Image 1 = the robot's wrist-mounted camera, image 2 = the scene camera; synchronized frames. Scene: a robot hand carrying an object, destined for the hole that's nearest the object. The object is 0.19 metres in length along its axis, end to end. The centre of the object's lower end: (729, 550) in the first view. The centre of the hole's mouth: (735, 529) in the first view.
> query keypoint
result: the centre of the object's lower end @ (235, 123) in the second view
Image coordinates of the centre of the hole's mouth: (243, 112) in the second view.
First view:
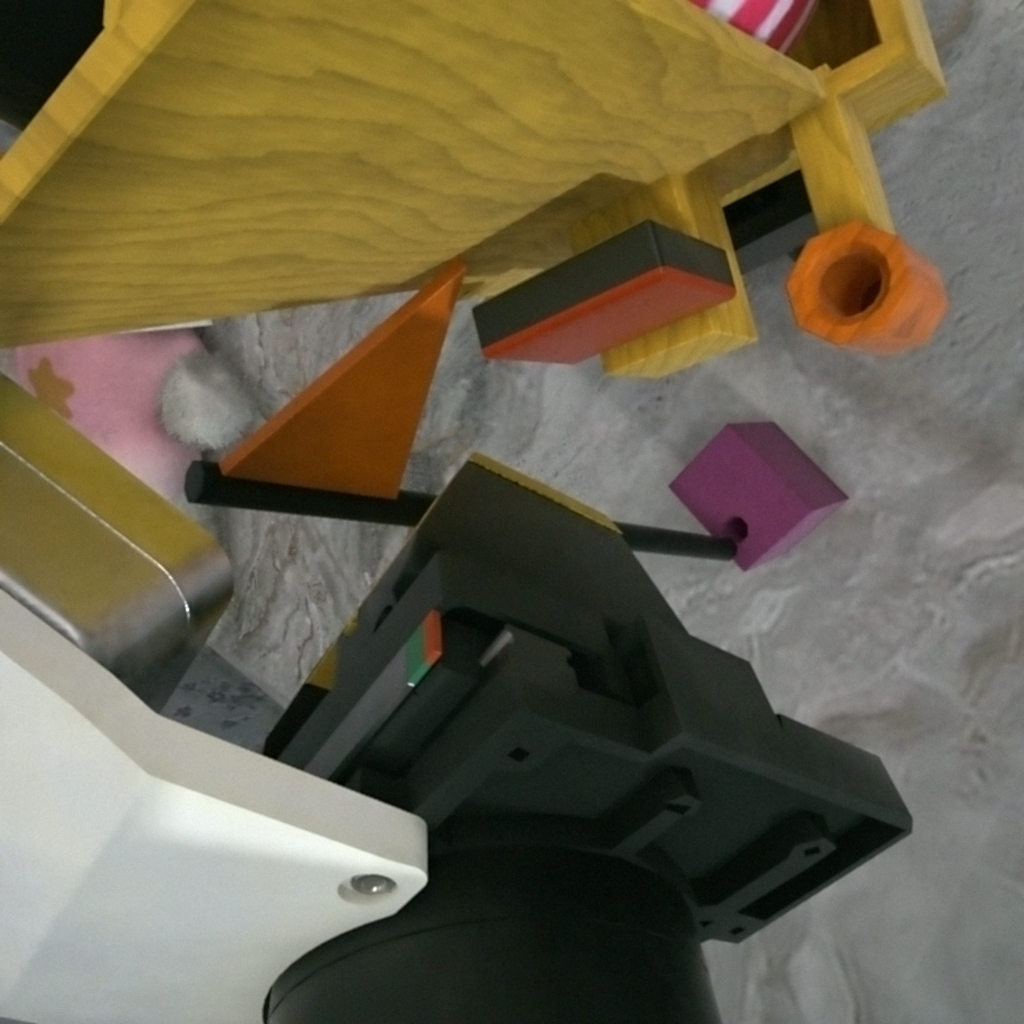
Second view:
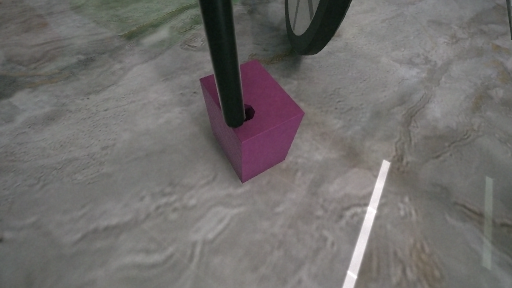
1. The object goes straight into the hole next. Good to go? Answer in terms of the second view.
Not yet. Tilt the object's rear end 5° right and 13° toward the camera, pivoting on its leading end. Shift the object 3.5 mm right and 6.3 mm away from the camera. Then slide it straight in.
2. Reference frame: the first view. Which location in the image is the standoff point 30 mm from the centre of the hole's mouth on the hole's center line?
(699, 541)
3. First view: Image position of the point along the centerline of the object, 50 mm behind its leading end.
(645, 539)
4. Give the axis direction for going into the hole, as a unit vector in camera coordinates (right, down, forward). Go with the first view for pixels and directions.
[0.59, -0.10, 0.80]
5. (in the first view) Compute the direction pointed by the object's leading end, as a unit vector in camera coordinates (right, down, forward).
[0.70, 0.10, 0.71]
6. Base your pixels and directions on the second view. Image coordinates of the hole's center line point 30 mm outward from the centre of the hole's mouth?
(243, 46)
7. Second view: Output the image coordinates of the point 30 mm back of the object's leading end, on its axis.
(222, 44)
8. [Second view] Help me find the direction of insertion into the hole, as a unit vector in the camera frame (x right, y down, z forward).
[-0.06, 0.50, 0.86]
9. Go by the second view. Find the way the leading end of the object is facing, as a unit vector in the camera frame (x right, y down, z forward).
[0.05, 0.68, 0.73]
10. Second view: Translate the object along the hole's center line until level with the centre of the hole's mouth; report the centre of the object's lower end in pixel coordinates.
(235, 124)
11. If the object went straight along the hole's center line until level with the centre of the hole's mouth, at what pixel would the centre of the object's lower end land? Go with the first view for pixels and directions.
(730, 549)
